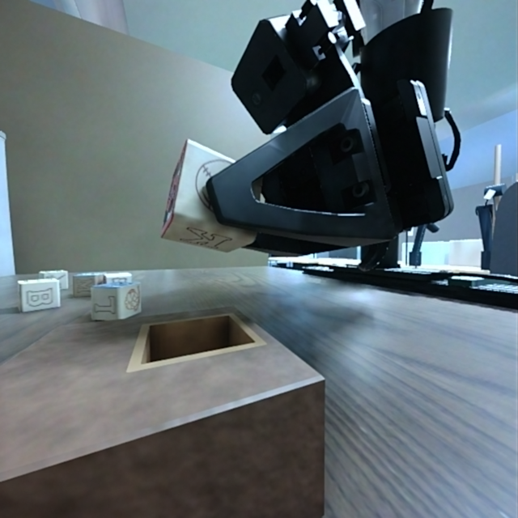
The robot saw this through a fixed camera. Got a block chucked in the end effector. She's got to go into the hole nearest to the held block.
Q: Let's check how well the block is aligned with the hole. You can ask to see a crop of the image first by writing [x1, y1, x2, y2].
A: [40, 110, 340, 410]
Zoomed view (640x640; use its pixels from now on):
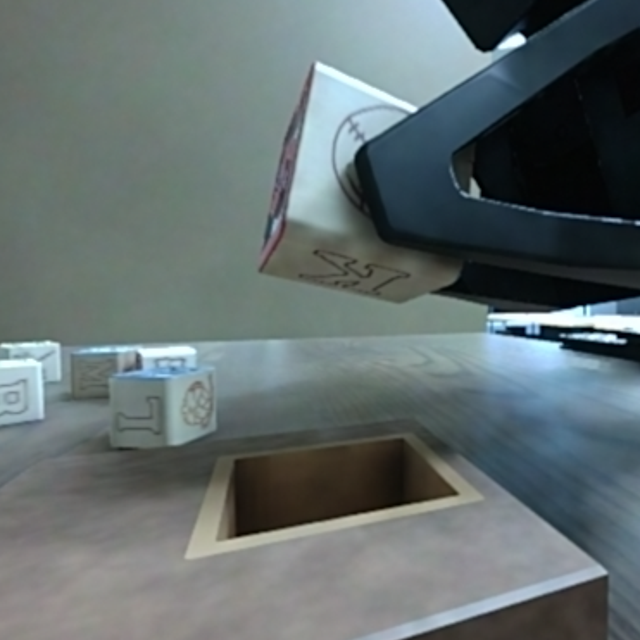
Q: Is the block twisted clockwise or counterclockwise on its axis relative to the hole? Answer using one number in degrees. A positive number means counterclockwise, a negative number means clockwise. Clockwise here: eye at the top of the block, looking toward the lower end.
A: 7
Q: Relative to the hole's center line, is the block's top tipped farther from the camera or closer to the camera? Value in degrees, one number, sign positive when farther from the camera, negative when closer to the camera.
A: 12
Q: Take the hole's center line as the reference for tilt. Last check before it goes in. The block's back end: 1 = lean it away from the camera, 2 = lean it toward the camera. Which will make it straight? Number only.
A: 2
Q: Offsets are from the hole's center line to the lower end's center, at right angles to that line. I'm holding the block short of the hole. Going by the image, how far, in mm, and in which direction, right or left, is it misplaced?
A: 3 mm, right
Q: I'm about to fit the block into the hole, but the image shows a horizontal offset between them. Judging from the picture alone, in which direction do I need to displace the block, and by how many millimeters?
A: Left, 3 mm.
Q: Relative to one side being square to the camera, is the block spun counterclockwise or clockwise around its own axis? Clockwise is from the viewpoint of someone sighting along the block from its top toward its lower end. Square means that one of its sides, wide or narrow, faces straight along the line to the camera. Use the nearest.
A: counterclockwise
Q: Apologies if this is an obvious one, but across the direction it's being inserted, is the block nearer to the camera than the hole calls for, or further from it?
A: further
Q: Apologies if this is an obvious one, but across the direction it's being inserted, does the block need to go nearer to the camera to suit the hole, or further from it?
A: nearer
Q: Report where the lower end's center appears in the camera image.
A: (352, 278)
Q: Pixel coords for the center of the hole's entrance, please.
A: (335, 475)
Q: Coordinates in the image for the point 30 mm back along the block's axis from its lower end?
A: (375, 135)
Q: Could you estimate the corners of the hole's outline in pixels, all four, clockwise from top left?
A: (233, 459), (403, 437), (461, 495), (214, 542)
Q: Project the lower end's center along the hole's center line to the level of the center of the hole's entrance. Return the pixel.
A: (354, 454)
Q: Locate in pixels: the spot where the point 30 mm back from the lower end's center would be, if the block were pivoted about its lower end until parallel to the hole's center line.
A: (350, 115)
